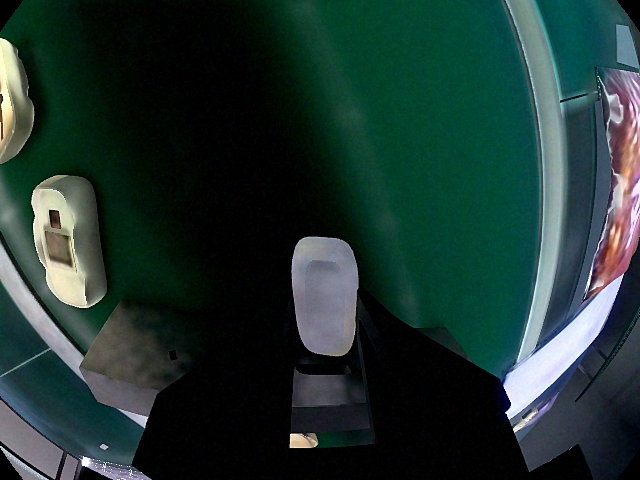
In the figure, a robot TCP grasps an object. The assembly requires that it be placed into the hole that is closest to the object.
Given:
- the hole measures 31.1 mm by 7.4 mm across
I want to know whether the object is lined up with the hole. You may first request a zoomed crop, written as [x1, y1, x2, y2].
[240, 220, 460, 440]
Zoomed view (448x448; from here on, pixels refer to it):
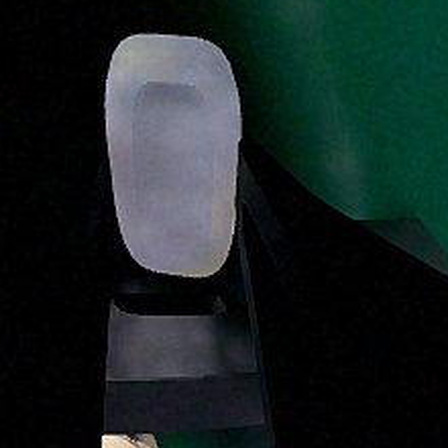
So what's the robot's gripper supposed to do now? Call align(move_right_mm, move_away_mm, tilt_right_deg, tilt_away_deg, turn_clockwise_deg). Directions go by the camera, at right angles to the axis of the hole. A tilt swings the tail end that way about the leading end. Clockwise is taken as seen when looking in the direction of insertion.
align(2.2, -5.6, 12, 12, -22)
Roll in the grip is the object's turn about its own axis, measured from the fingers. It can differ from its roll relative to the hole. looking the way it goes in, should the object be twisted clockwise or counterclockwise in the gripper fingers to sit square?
counterclockwise
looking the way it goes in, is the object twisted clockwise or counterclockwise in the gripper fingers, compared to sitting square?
clockwise
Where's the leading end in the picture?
[175, 270]
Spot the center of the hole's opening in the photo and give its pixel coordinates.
[170, 304]
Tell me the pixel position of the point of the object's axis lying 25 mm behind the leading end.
[174, 207]
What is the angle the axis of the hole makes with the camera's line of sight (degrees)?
42.4
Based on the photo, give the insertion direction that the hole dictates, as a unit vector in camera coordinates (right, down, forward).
[-0.23, 0.91, 0.35]
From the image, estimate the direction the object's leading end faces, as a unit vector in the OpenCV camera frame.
[0.03, 0.87, 0.49]
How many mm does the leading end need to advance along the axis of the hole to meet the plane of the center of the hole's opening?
7.6 mm
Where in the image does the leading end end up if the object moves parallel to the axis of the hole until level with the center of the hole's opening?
[168, 288]
